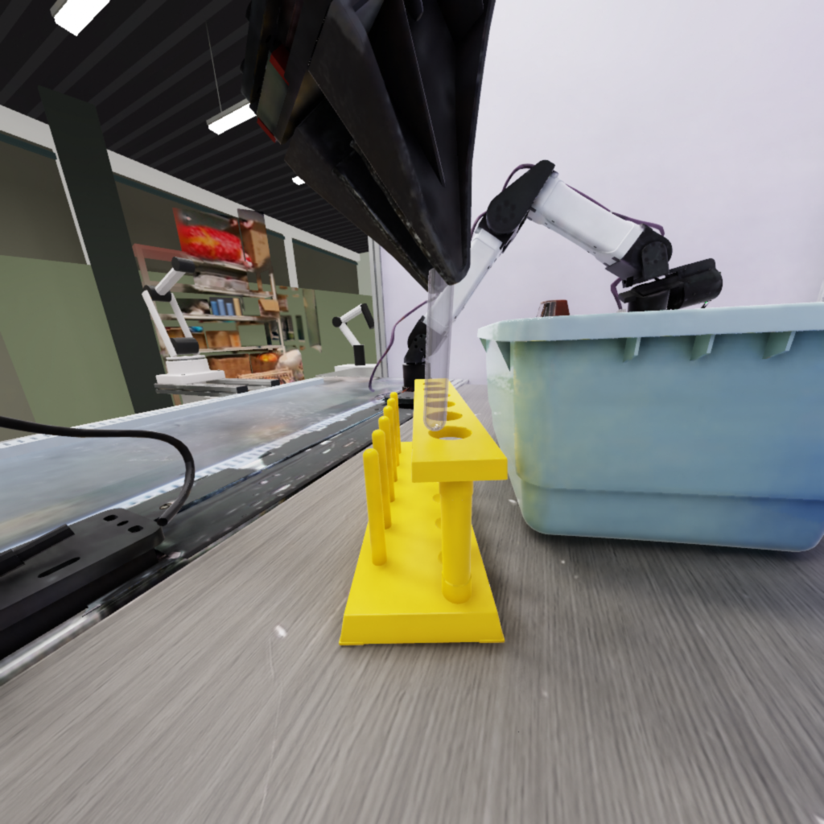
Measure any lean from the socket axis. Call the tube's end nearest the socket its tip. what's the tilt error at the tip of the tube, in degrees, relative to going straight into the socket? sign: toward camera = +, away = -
+6°
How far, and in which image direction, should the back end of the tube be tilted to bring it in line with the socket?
4° to the left
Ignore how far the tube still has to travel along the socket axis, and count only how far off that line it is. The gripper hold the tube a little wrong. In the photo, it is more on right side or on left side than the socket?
Left side
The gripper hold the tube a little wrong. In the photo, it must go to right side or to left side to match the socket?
Right side
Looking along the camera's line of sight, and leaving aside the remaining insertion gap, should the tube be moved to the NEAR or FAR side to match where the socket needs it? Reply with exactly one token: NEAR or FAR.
FAR
